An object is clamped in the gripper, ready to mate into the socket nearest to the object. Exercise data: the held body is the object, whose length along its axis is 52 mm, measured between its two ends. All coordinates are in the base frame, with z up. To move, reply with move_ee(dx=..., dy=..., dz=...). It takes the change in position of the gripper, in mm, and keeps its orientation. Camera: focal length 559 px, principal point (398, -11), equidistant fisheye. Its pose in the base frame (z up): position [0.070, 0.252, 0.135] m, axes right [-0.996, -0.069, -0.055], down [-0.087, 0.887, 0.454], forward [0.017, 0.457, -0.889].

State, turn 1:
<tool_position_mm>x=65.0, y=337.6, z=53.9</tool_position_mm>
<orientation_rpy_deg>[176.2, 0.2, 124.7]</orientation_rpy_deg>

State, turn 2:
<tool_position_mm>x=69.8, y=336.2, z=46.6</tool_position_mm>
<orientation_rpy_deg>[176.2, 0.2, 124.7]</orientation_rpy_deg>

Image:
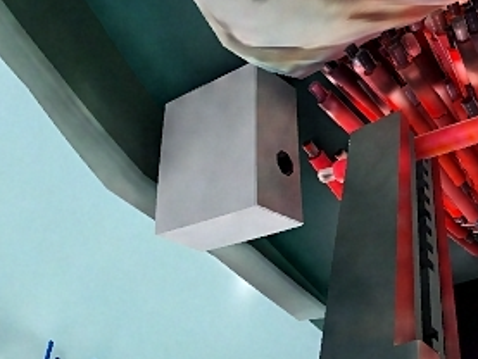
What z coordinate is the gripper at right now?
46.6 mm
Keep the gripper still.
move_ee(dx=0.0, dy=0.0, dz=0.0)
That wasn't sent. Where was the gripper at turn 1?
x=65.0, y=337.6, z=53.9
